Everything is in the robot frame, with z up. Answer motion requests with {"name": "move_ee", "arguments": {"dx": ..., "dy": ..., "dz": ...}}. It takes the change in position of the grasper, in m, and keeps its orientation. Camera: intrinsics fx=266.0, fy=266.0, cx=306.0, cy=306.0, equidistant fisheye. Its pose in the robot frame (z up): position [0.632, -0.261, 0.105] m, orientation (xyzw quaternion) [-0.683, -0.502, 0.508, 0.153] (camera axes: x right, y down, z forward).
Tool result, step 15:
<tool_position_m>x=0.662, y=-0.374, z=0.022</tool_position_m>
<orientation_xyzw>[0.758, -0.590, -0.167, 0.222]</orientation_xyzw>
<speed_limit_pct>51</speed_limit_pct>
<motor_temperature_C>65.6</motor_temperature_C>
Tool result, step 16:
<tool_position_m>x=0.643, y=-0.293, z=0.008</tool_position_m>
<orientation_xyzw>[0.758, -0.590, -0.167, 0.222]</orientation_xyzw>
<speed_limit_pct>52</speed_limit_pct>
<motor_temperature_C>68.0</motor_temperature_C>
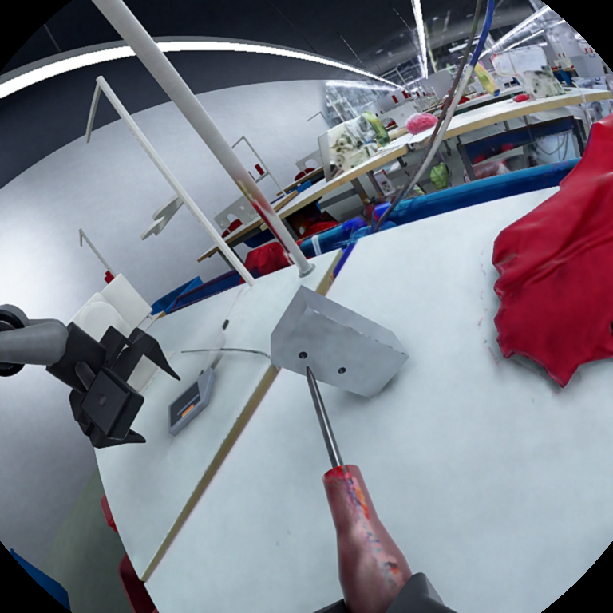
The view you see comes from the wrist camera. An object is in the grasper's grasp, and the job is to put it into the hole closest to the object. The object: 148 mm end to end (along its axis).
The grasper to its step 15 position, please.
{"name": "move_ee", "arguments": {"dx": 0.019, "dy": -0.081, "dz": 0.014}}

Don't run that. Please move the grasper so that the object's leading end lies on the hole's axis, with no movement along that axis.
{"name": "move_ee", "arguments": {"dx": 0.000, "dy": 0.002, "dz": 0.008}}
